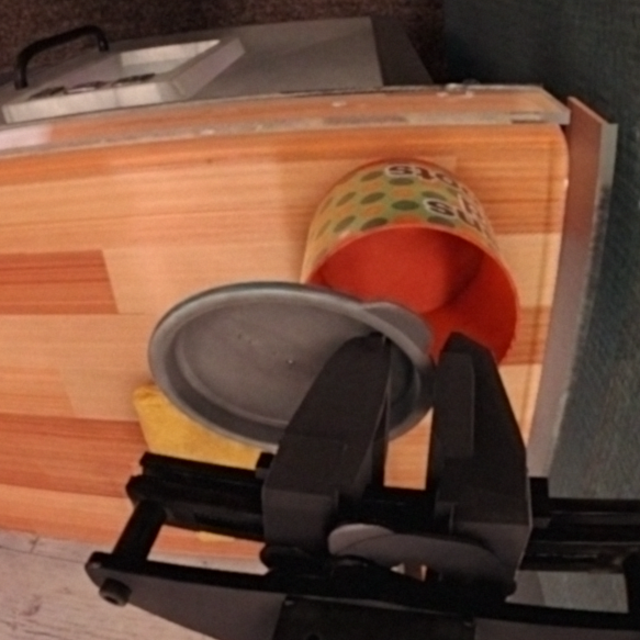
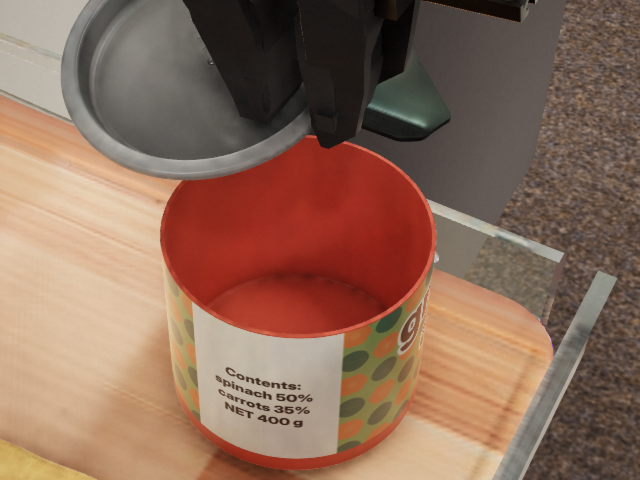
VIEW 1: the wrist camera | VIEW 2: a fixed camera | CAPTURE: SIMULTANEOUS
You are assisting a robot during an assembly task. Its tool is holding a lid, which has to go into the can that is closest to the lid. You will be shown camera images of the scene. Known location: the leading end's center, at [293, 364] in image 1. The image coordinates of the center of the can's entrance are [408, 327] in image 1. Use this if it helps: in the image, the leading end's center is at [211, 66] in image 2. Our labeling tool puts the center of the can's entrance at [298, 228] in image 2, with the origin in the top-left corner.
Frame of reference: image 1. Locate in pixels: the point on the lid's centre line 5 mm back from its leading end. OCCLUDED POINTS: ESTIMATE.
[290, 382]
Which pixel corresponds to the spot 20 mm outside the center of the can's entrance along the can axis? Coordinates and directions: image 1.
[412, 372]
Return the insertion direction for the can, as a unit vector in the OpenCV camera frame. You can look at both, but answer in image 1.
[0.09, -0.49, 0.87]
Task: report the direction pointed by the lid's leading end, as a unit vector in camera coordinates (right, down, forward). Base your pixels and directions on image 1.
[0.11, -0.71, 0.69]
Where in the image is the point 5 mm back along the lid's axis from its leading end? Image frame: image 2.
[206, 52]
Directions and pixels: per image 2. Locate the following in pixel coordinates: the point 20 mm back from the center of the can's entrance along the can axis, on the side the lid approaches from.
[299, 166]
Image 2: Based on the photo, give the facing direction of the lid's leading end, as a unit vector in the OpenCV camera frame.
[0.15, 0.49, 0.86]
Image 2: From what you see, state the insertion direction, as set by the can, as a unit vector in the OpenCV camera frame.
[-0.02, 0.67, 0.74]
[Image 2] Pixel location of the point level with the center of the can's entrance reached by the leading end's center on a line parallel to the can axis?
[216, 159]
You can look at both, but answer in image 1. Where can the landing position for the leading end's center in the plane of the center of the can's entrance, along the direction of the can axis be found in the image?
[304, 298]
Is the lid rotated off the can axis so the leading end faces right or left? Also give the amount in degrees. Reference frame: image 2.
Right, 11°
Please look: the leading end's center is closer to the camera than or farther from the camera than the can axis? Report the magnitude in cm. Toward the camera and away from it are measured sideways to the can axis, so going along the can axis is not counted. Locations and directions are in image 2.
Farther, 2.3 cm
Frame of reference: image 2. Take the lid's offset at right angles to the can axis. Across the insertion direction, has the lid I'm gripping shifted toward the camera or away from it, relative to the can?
It has shifted away from the camera.
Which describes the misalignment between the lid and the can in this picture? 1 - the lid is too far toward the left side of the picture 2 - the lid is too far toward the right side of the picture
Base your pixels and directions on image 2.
1
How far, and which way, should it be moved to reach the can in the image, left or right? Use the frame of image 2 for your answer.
19 mm right
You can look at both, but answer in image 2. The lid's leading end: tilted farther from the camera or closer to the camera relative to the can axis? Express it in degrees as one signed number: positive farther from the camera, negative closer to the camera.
13
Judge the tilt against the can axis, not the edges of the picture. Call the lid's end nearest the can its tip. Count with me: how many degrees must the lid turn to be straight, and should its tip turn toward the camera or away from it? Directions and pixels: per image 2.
13 degrees, toward the camera.
